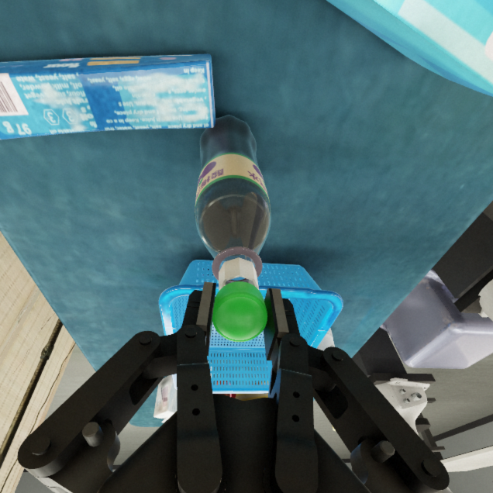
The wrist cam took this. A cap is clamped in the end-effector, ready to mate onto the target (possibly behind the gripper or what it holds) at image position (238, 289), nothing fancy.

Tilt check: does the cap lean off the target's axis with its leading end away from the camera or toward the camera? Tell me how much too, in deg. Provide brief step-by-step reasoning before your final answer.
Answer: Leading end at (239, 305)
10 mm back along its center line: (239, 312)
If it were straight, that would be at (240, 318)
The difference has a component of 4.6 px toward the camera
At about 1.07 px/mm, that's 4.6 / 1.07 = 4.3 mm
Its tail end leans asin(4.3 / 10) = 25° that way, so its leading end points away from the camera
So: 25° away
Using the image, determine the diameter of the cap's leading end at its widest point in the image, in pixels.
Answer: 50
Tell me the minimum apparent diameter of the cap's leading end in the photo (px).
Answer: 46
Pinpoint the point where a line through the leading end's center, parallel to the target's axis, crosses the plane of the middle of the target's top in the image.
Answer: (238, 291)
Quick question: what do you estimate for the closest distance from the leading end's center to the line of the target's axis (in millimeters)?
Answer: 1.8
